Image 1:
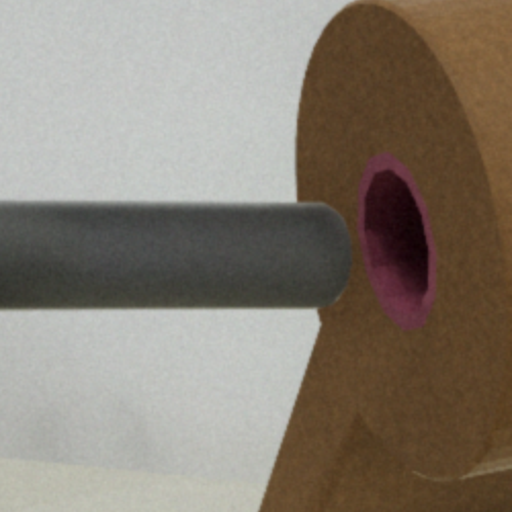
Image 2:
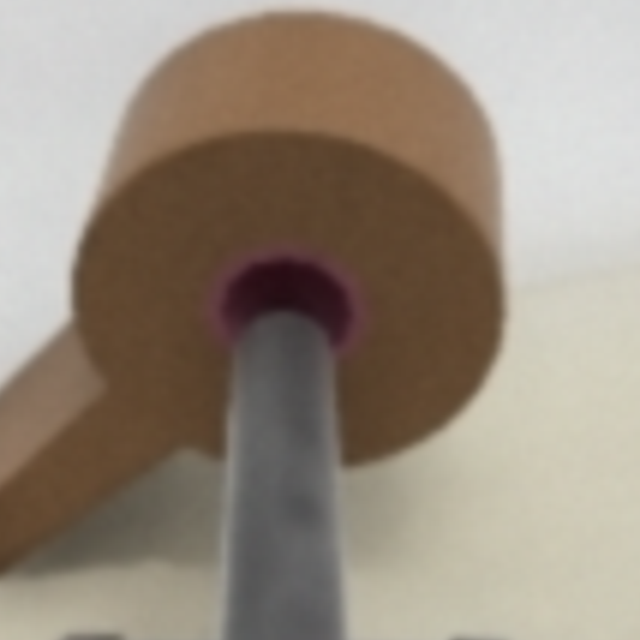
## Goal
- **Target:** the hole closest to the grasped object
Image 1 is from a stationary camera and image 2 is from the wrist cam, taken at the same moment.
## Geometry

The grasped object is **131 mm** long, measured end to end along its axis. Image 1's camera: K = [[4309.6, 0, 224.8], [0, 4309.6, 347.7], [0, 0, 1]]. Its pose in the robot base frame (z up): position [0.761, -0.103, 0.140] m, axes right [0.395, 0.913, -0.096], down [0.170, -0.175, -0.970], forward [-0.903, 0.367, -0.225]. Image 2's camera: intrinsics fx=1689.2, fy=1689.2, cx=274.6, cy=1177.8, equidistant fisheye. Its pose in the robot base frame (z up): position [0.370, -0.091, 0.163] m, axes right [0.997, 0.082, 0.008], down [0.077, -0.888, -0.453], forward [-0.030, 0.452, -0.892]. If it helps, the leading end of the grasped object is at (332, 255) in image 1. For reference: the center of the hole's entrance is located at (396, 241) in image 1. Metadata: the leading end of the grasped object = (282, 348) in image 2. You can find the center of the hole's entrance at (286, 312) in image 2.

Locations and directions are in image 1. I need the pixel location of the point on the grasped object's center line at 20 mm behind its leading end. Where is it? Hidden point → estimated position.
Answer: (162, 255)
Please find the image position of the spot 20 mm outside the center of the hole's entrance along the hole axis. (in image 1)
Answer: (221, 273)
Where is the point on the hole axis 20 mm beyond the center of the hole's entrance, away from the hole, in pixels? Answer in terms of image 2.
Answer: (272, 410)
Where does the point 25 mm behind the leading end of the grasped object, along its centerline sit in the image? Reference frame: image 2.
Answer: (283, 446)
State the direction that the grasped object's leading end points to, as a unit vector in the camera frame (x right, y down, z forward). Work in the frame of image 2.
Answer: [0.00, -0.79, 0.61]
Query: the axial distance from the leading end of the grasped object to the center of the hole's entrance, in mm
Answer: 7
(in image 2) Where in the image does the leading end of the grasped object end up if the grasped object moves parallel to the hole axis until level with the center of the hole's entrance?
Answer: (287, 314)
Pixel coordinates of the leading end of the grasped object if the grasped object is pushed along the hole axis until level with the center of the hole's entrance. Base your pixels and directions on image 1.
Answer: (396, 243)
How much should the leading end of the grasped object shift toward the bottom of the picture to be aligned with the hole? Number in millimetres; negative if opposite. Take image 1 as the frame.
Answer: 0
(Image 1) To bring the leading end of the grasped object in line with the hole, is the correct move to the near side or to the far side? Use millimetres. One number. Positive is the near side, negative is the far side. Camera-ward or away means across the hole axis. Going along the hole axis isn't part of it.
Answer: 0
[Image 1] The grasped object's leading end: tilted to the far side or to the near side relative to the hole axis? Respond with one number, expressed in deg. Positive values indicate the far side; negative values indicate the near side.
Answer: 6.7
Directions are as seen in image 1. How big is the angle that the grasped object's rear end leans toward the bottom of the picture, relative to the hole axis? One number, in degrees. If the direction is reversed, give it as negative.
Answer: -9.2
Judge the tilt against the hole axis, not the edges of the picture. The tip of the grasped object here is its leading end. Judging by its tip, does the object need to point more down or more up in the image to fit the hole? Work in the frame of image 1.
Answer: up
